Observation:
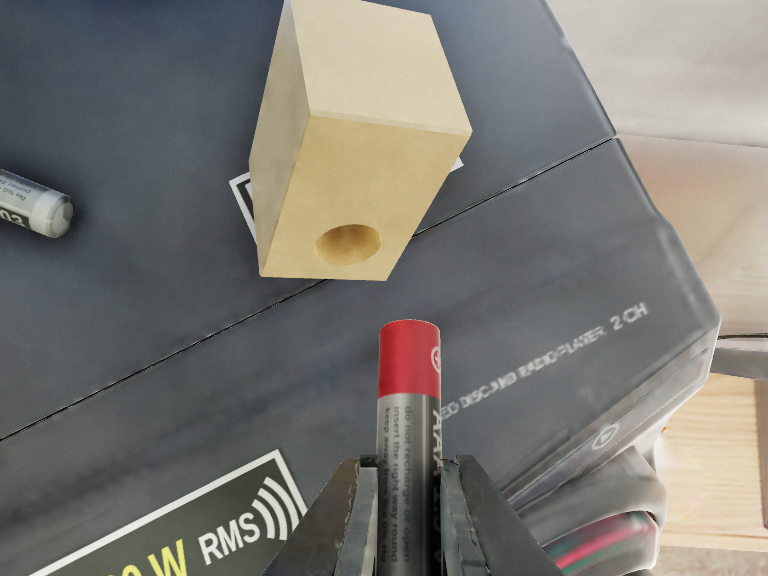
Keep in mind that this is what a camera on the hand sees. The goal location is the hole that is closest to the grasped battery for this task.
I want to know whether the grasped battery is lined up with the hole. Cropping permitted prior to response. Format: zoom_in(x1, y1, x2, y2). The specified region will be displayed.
zoom_in(170, 90, 620, 540)
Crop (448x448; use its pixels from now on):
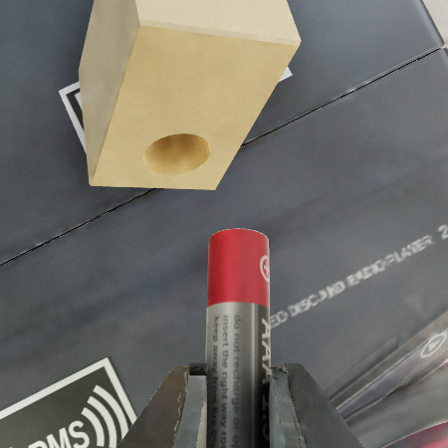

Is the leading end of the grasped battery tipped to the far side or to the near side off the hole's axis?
near side

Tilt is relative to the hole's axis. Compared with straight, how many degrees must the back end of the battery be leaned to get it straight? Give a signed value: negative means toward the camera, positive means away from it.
-5°

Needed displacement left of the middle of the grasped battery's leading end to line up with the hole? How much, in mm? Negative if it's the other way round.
7.9

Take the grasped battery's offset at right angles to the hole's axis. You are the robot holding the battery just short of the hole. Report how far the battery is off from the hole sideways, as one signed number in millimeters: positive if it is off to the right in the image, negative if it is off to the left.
+7.9 mm

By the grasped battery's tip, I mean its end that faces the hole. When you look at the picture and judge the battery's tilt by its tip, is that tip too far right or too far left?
The tip is too far right.
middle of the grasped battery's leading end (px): x=238, y=231
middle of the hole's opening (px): x=177, y=155
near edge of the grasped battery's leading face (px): x=236, y=220
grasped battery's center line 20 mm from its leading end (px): x=237, y=348
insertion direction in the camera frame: [-0.18, -0.84, 0.52]
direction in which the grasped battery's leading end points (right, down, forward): [0.03, -0.90, 0.43]

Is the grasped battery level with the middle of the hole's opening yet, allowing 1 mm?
no
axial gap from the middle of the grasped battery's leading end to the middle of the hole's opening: 18.6 mm
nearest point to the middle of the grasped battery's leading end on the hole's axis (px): x=194, y=241
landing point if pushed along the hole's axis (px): x=218, y=146
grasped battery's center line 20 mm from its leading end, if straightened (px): x=265, y=342
